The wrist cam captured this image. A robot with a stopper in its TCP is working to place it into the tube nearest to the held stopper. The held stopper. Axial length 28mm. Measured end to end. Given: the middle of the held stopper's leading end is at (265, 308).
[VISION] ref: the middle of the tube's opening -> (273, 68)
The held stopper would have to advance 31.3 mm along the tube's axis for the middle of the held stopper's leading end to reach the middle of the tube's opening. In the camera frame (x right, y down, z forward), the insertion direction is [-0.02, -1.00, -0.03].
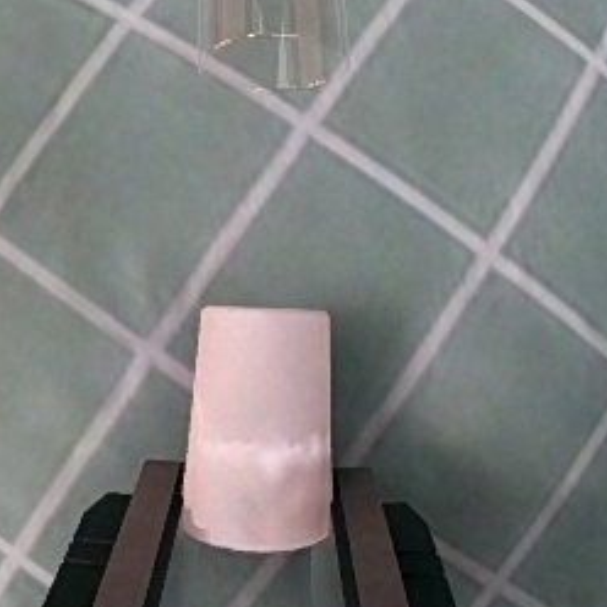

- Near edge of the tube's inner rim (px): (273, 39)
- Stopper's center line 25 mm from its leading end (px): (256, 503)
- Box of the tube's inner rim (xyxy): [204, 40, 343, 92]
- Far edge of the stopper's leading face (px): (266, 309)
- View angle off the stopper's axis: 89°
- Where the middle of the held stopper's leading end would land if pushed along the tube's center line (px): (259, 70)
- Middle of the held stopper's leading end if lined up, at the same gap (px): (280, 308)

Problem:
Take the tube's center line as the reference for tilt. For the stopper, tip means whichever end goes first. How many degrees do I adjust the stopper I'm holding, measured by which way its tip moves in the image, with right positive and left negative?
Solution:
-3°

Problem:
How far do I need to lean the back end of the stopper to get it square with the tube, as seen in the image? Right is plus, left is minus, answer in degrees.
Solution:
3°

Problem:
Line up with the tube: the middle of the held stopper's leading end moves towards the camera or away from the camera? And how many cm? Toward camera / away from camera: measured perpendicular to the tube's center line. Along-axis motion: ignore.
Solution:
Towards, 0.03 cm
